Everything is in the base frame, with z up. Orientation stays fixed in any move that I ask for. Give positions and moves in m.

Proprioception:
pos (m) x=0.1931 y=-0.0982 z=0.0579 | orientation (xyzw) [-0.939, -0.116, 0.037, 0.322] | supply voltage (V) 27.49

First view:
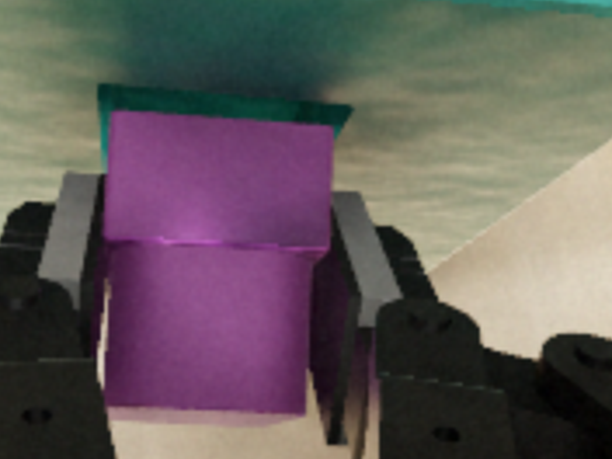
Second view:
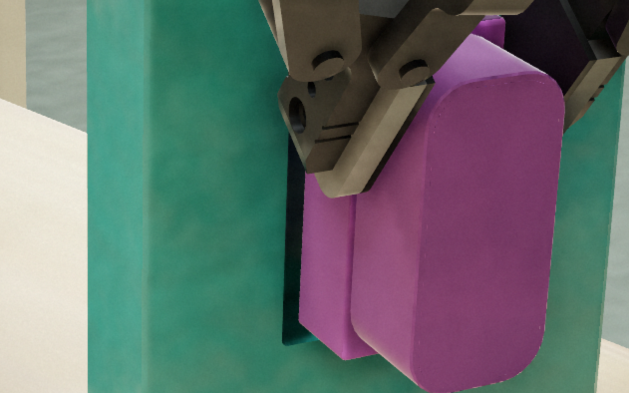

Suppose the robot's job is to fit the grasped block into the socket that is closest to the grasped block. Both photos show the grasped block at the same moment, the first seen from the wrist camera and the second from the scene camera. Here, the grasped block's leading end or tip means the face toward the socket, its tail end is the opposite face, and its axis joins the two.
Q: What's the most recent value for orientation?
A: [-0.939, -0.116, 0.037, 0.322]
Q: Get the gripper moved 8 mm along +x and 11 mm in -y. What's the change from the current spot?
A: x=0.0080 y=-0.0110 z=0.0000
